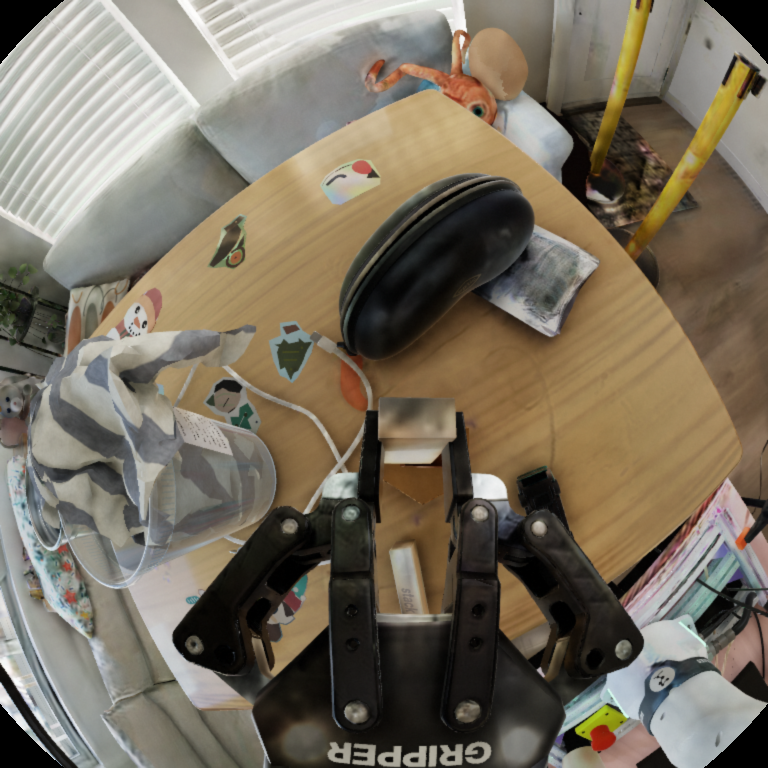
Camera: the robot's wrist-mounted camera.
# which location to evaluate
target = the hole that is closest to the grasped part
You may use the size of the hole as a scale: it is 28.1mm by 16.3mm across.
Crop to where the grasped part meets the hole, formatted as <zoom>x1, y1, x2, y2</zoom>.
<zoom>300, 360, 480, 540</zoom>
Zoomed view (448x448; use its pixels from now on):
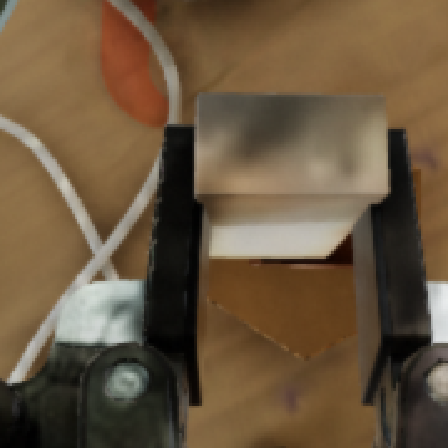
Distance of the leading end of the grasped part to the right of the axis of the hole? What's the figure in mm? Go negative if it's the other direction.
-7
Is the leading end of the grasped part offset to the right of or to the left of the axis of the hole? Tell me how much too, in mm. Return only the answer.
left, 7 mm
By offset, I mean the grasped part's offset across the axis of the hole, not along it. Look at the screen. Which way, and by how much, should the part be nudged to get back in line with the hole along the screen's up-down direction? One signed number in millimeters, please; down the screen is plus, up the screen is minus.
+2 mm
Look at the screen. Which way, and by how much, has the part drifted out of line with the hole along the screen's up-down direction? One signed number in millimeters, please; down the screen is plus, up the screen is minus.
-2 mm
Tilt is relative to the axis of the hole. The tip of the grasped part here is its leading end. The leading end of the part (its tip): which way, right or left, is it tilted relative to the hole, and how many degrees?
Left, 12°
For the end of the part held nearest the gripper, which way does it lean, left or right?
right
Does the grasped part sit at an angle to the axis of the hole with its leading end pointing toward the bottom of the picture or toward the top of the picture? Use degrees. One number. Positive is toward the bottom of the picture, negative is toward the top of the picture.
9
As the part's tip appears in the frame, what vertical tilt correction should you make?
Tip tilted up
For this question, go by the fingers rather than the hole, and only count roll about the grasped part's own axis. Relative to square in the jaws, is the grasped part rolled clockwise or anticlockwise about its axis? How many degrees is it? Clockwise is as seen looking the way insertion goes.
anticlockwise, 1°
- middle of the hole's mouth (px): (307, 233)
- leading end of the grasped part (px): (267, 225)
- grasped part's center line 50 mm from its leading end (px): (281, 180)
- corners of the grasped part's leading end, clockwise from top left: (208, 193), (326, 194), (327, 258), (207, 257)
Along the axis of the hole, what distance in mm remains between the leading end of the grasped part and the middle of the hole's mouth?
Unclear from nearly end-on: about 0 to 21 mm. A look from the side would help.
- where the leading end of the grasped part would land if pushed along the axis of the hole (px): (278, 225)
